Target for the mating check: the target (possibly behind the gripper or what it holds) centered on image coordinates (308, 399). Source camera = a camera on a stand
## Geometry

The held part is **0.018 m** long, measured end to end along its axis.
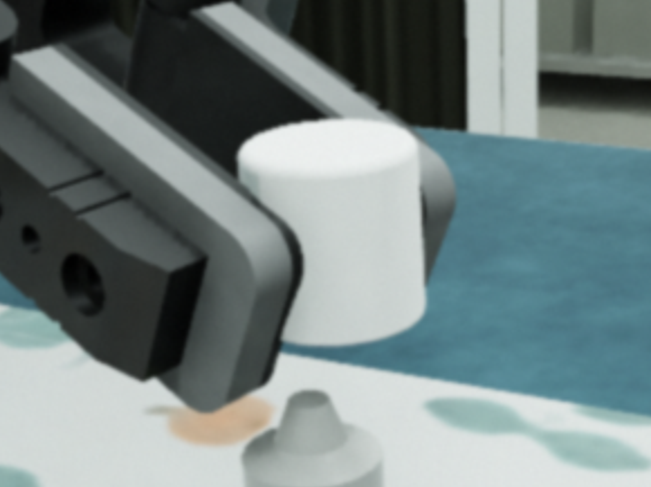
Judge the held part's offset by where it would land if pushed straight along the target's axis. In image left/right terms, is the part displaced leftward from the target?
No
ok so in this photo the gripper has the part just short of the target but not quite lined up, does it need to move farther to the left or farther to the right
farther to the left
